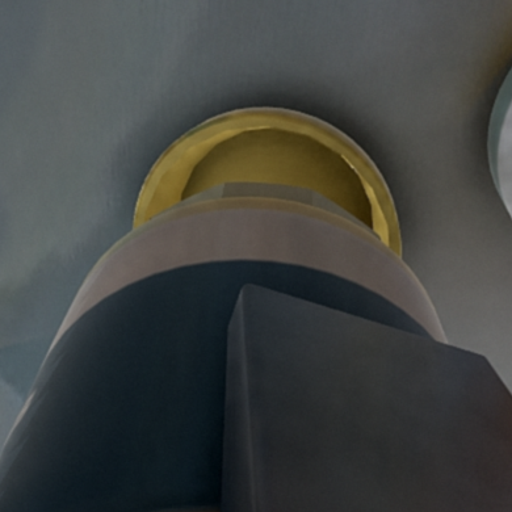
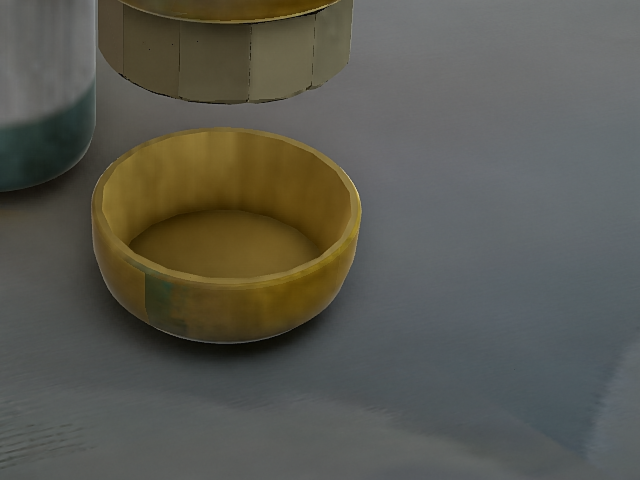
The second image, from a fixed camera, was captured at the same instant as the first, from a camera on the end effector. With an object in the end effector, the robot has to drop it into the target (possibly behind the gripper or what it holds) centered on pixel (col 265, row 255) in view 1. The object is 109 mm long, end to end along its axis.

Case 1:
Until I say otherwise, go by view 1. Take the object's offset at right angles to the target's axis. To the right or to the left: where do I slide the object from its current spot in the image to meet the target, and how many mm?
To the left, 3.4 mm
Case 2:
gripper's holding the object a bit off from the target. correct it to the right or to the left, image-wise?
to the left
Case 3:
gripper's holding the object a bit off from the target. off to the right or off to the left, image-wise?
to the right
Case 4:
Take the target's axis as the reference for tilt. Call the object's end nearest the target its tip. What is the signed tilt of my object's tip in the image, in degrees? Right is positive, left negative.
-6.9°
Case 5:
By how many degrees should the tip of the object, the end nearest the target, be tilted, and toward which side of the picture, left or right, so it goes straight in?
6.9° to the right
